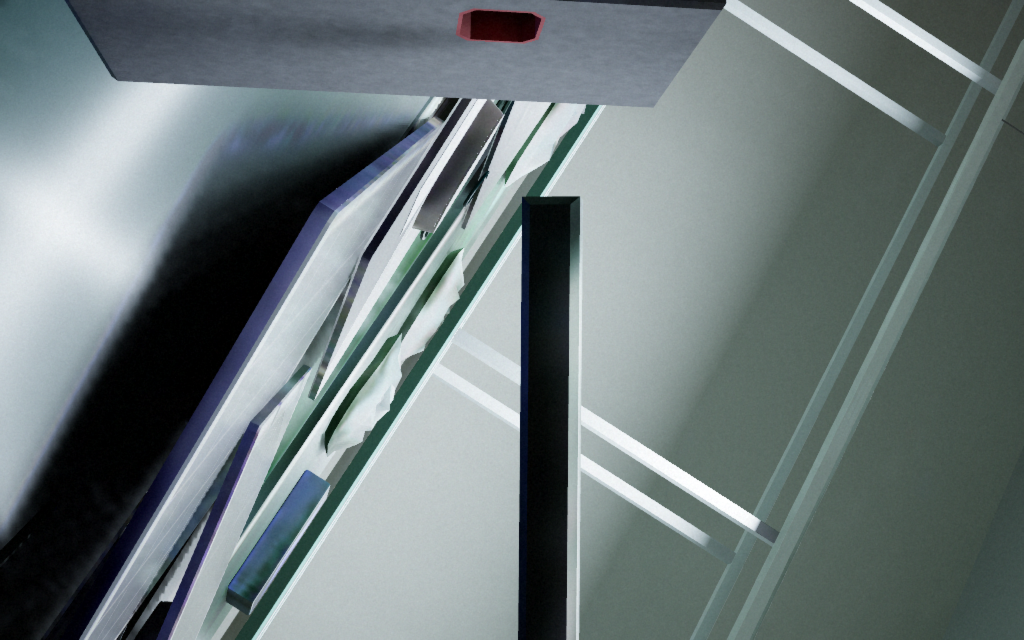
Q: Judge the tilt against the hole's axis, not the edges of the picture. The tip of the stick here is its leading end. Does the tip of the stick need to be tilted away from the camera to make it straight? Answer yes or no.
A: yes

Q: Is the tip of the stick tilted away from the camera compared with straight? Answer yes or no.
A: no

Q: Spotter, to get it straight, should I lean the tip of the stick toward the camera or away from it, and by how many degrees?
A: Away from the camera, 9°

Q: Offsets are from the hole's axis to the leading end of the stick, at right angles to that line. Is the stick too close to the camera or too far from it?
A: Too far

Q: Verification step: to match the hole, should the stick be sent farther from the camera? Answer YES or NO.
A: NO

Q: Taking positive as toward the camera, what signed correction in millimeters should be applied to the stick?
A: +4.0 mm

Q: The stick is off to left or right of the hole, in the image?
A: Right

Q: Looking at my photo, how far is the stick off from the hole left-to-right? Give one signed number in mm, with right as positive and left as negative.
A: +5.0 mm

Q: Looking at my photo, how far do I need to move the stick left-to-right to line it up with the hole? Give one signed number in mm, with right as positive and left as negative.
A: -5.0 mm
